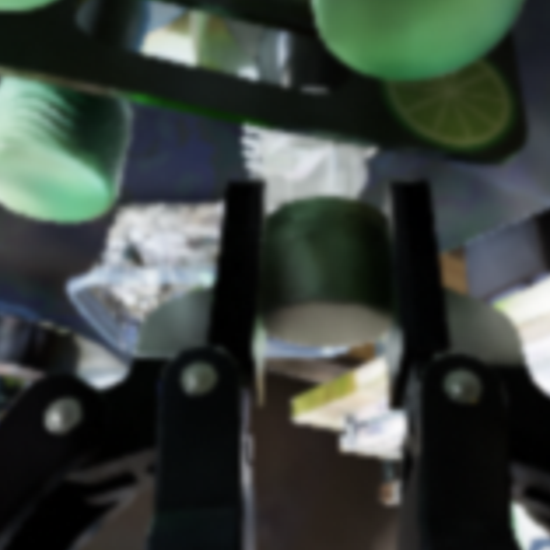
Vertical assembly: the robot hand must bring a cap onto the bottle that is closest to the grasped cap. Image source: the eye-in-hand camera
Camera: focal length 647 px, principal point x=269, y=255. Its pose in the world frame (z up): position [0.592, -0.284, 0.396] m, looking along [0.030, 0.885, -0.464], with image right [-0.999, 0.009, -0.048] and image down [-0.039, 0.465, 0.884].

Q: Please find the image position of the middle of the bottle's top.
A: x=307, y=221

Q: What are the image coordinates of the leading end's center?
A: x=326, y=230

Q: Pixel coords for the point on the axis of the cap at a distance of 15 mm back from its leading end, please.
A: x=326, y=301

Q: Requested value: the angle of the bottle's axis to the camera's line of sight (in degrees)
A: 59

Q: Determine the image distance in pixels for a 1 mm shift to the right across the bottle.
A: 5.0

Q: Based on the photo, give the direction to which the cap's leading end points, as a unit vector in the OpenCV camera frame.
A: [0.05, -0.89, 0.46]

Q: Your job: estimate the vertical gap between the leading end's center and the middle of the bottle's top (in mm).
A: 3.0

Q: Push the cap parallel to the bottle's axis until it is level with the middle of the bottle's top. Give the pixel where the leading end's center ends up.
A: x=326, y=216

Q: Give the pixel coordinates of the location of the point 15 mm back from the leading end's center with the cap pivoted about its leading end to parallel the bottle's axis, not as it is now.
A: x=326, y=300

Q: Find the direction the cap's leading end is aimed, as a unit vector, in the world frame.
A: [0.00, -0.01, -1.00]

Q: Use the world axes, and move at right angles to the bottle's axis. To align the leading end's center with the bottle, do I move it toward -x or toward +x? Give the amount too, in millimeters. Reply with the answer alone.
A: 3.7 mm +x

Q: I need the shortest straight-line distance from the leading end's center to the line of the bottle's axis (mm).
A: 4.2
